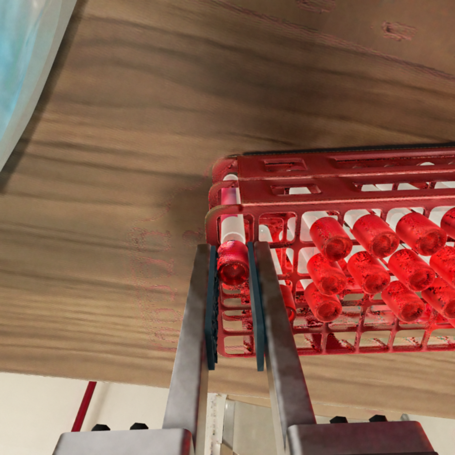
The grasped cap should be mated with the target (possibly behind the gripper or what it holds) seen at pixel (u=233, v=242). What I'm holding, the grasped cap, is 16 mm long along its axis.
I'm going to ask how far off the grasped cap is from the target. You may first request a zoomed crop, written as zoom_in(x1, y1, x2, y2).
zoom_in(180, 190, 280, 290)
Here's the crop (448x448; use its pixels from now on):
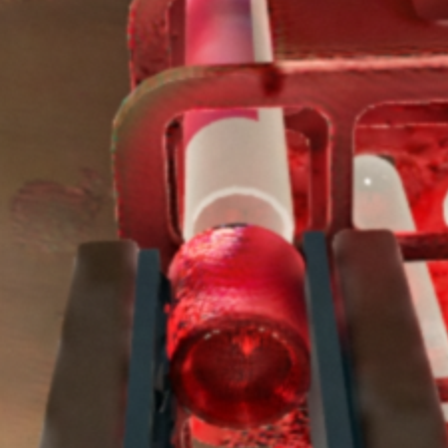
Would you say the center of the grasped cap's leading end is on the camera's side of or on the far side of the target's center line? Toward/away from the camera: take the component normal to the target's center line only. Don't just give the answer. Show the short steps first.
Leading end at [237, 281], target at [238, 233]
Gap along the axis ≈ 1.5 mm
Pushed straight on, it lands at [237, 273]
Its miss has a component of 40.1 px away from the camera
Scale that way ≈ 8.07 px/mm
Offset = 40.1 / 8.07 = 5.0 mm
Answer: Far side
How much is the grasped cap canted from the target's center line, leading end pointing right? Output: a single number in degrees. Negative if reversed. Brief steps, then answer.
Leading end at [237, 281]
10 mm back along its center line: [239, 337]
If it were straight, that would be at [239, 340]
The difference has a component of 0.3 px right
At about 10.23 px/mm, that's 0.3 / 10.23 = 0.0 mm
Its rear end leans asin(0.0 / 10) = 0° that way
Answer: 0
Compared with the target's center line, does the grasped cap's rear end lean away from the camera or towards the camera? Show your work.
Leading end at [237, 281]
10 mm back along its center line: [239, 337]
If it were straight, that would be at [239, 340]
The difference has a component of 2.9 px towards the camera
At about 8.25 px/mm, that's 2.9 / 8.25 = 0.4 mm
Its rear end leans asin(0.4 / 10) = 2° that way, so its leading end points away from the camera
Answer: Towards
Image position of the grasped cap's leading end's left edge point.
[167, 284]
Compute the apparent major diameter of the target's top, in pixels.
111
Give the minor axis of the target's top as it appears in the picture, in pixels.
93
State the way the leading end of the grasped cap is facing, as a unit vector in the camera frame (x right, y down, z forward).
[-0.01, -0.48, 0.88]
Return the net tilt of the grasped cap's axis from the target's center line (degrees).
2
